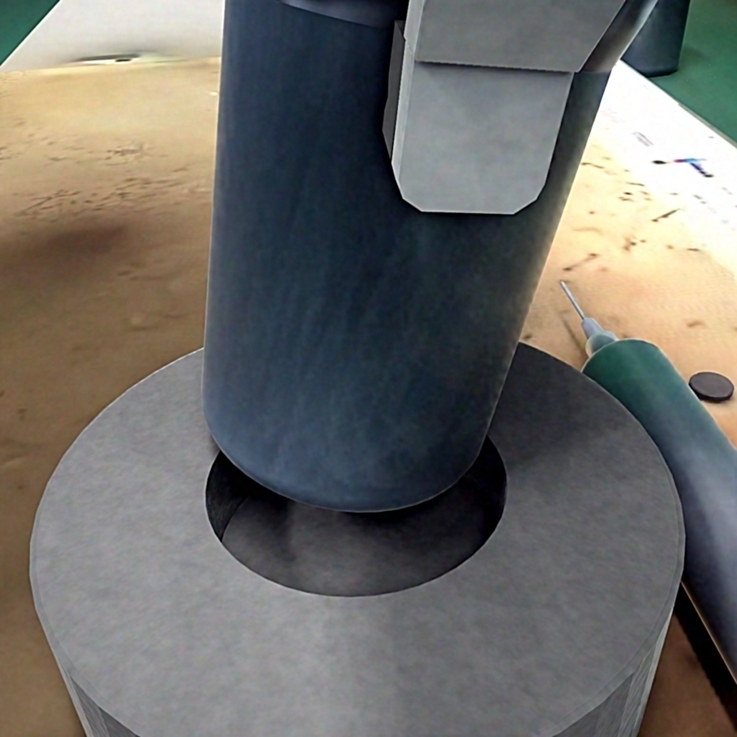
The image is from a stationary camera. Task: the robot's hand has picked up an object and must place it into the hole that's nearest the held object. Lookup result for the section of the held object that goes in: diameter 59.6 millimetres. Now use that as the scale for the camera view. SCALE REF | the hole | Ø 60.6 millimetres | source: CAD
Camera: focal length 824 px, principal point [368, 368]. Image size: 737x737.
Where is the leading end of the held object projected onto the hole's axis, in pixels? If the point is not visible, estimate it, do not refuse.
[355, 455]
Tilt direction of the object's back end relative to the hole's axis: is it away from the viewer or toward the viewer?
toward
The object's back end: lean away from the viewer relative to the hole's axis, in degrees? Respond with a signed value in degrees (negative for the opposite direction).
-3
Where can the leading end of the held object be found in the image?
[343, 413]
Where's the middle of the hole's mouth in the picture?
[356, 476]
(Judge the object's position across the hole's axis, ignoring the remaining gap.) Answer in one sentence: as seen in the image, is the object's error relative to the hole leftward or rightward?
Its error is leftward.
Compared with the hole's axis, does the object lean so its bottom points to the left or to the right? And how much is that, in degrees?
left, 11 degrees
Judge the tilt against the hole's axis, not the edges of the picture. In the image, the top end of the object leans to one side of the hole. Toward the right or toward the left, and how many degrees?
Toward the right, 11°
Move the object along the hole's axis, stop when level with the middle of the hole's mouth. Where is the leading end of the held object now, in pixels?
[344, 433]
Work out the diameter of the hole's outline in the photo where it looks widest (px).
302 px
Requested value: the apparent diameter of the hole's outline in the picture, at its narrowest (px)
208 px
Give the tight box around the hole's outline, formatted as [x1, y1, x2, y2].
[205, 387, 506, 597]
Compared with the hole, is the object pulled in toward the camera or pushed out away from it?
Pushed out
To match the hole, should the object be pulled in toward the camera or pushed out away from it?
Pulled in
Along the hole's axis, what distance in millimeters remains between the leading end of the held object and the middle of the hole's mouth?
5.6 mm
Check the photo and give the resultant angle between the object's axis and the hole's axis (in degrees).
12 degrees
